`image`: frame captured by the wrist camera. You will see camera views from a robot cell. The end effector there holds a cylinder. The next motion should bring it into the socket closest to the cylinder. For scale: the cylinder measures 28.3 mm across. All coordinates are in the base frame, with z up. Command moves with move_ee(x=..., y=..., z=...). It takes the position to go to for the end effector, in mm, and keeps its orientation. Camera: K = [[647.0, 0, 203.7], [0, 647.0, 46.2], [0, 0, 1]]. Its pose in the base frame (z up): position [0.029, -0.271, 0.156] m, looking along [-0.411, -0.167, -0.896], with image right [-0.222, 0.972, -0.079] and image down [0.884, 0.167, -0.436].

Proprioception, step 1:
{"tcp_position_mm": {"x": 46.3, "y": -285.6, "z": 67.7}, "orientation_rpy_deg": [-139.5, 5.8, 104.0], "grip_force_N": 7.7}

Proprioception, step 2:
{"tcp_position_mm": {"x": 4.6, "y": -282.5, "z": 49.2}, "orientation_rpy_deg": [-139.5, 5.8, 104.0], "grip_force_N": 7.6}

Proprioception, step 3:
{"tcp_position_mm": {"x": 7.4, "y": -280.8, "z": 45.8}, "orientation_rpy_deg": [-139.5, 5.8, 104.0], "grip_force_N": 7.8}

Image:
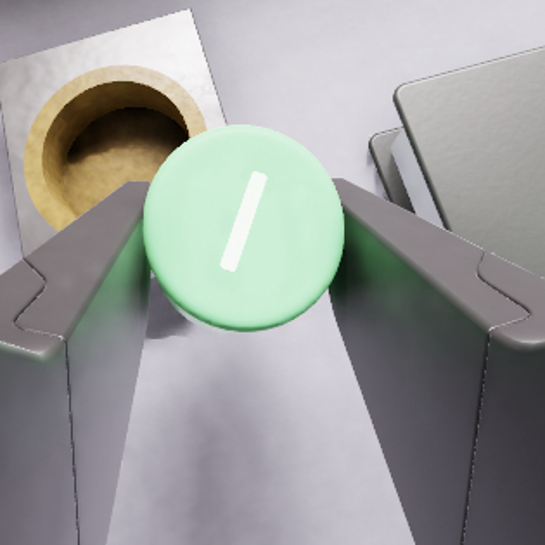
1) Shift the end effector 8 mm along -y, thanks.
move_ee(x=7.4, y=-288.8, z=45.8)
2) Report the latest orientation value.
[-139.5, 5.8, 104.0]
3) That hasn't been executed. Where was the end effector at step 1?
{"x": 46.3, "y": -285.6, "z": 67.7}
